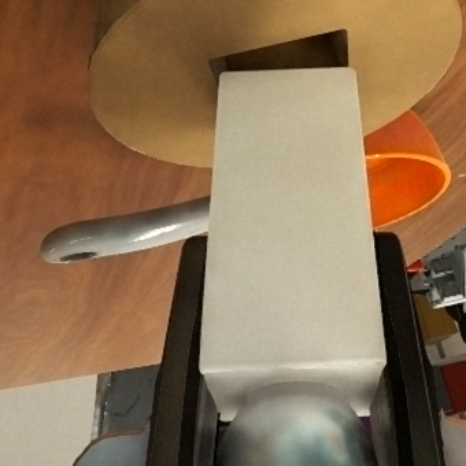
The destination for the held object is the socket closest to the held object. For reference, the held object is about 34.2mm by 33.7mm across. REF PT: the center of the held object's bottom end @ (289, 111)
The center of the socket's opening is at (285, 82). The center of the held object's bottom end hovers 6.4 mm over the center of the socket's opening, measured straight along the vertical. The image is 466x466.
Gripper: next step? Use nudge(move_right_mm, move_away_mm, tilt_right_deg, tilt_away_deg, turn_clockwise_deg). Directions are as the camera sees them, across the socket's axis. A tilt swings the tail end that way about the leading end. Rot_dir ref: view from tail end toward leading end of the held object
nudge(0.6, -3.9, 9, 9, -5)
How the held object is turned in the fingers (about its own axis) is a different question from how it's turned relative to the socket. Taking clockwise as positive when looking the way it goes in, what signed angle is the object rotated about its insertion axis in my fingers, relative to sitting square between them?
-2°
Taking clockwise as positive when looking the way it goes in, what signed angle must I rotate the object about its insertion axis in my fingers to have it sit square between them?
2°
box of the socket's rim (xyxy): [207, 27, 350, 128]
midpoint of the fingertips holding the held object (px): (292, 255)
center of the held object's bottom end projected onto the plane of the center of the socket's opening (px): (285, 90)
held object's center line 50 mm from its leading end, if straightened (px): (339, 347)
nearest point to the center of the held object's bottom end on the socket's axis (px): (290, 103)
